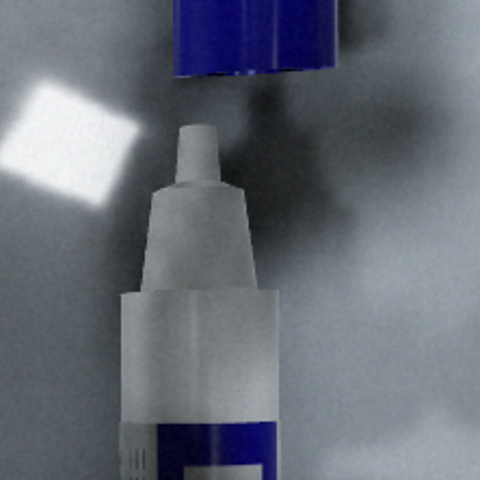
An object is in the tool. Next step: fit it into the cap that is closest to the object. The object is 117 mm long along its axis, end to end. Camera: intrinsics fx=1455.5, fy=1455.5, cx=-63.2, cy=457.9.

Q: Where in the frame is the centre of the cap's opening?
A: (254, 72)

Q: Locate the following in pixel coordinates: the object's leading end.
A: (197, 127)

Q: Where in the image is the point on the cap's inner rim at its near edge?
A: (256, 69)

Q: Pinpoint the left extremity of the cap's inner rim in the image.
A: (188, 76)

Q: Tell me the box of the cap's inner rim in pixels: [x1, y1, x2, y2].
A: [188, 67, 322, 76]

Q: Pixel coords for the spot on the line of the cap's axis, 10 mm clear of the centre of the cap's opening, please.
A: (255, 161)

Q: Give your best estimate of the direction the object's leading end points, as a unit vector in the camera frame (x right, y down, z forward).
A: [-0.01, -1.00, -0.06]

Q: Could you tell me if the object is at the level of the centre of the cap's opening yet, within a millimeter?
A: no

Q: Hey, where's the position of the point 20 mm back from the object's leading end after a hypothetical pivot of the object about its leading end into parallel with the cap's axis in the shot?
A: (200, 305)

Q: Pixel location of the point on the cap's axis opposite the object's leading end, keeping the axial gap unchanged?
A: (255, 124)

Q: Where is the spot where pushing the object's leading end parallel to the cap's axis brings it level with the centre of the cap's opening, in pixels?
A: (197, 73)

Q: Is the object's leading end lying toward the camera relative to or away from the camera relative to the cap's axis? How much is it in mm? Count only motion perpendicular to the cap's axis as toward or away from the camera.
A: Can't tell exactly from this view: somewhere between 26.0 mm toward and 2.0 mm away. A closer look or another angle would help.

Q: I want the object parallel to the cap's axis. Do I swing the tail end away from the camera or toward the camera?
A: away

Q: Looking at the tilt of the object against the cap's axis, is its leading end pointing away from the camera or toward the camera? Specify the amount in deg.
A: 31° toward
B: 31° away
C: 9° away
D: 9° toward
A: C
